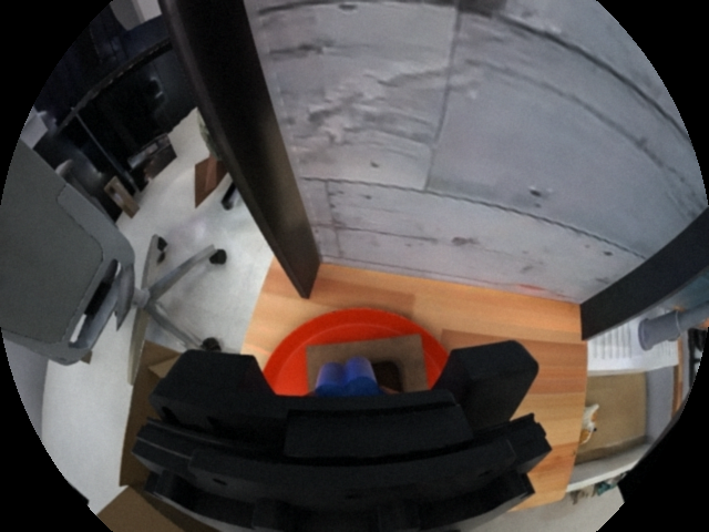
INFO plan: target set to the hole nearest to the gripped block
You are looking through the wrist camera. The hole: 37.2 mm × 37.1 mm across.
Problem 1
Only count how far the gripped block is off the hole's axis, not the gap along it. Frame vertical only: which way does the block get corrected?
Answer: Toward the bottom

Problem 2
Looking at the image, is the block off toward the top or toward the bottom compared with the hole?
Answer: It's off toward the top of the image.

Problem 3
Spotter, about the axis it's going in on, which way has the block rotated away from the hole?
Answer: Counterclockwise

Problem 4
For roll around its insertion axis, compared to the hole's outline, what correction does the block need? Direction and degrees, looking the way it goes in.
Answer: Clockwise 7°

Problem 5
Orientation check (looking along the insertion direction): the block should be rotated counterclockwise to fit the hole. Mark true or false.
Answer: False

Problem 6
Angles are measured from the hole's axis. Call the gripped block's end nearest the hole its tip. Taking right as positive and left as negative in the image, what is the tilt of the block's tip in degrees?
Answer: -6°

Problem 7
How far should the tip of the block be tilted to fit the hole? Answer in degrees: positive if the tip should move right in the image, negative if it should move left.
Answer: +6°

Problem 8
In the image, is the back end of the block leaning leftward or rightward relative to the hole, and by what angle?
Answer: Rightward, 6°

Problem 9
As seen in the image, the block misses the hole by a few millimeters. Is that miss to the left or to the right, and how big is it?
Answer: To the left, 21.6 mm

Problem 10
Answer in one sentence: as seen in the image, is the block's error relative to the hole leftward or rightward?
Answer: Its error is leftward.

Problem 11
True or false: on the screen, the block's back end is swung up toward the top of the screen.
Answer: False
